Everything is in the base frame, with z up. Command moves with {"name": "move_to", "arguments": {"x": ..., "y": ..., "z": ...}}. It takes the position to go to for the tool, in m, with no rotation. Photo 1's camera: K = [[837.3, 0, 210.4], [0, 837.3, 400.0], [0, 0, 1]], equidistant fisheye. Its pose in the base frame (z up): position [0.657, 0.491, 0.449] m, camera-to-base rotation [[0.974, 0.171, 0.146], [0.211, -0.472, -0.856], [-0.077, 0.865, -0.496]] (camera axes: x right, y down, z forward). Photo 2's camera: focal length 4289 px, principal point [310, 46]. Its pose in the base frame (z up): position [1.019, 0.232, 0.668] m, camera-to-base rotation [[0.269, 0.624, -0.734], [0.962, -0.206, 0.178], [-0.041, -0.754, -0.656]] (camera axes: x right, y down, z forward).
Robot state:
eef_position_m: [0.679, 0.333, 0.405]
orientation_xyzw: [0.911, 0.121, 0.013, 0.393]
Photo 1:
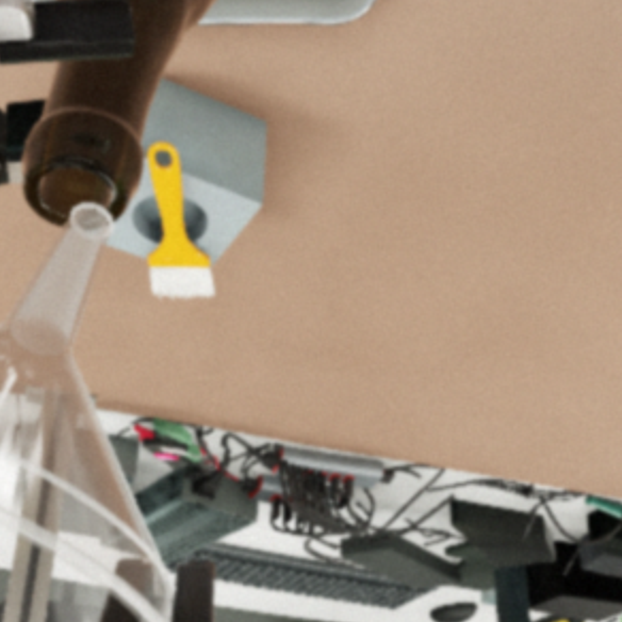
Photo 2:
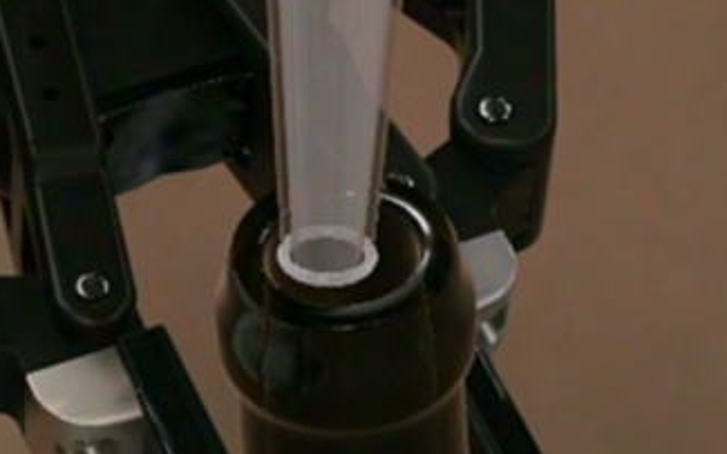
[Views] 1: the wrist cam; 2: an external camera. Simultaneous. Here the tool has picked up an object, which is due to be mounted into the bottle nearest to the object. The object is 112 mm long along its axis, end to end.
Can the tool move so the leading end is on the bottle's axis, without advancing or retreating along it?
{"name": "move_to", "arguments": {"x": 0.673, "y": 0.336, "z": 0.405}}
